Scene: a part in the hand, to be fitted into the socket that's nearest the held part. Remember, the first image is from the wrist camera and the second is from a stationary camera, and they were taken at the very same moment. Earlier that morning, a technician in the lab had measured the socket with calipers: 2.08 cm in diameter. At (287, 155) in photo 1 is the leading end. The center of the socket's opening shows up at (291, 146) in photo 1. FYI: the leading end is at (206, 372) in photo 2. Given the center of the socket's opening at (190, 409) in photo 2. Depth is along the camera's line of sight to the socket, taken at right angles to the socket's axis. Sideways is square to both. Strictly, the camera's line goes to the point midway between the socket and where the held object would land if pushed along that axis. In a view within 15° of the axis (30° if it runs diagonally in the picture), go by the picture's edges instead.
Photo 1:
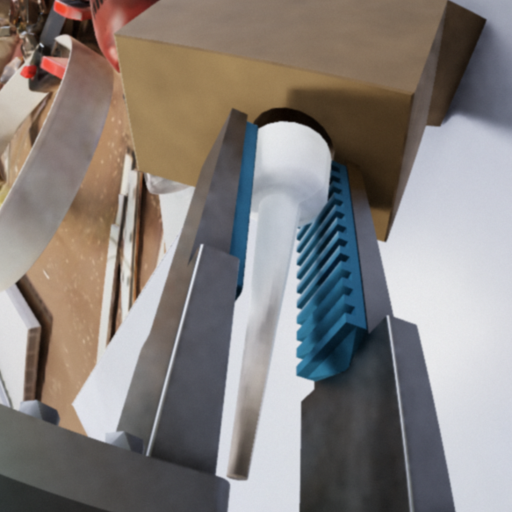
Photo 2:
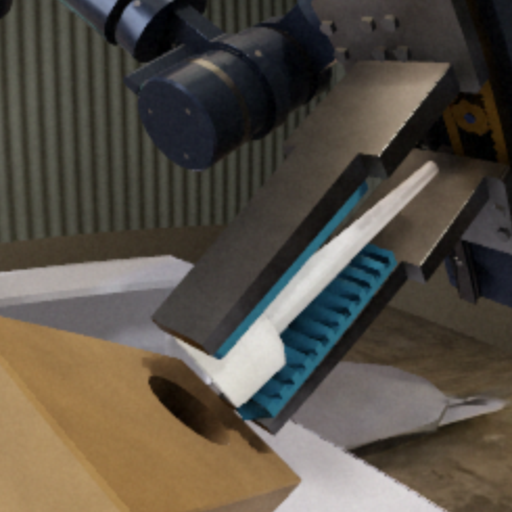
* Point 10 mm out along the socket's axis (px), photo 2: (221, 371)
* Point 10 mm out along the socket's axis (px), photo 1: (275, 171)
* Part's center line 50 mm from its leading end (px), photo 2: (376, 218)
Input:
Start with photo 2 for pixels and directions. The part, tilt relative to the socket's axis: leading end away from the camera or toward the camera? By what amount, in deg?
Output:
Toward, 14°
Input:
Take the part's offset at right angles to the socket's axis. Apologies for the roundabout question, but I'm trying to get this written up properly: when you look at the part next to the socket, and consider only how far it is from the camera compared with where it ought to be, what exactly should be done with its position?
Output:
Move it closer to the camera
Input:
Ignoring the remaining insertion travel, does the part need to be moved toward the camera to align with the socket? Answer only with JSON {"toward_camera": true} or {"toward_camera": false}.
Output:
{"toward_camera": true}
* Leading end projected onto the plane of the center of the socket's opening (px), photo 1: (299, 137)
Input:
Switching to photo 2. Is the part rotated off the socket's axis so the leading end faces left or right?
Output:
Left
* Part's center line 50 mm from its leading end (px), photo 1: (256, 358)
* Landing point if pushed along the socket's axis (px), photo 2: (184, 399)
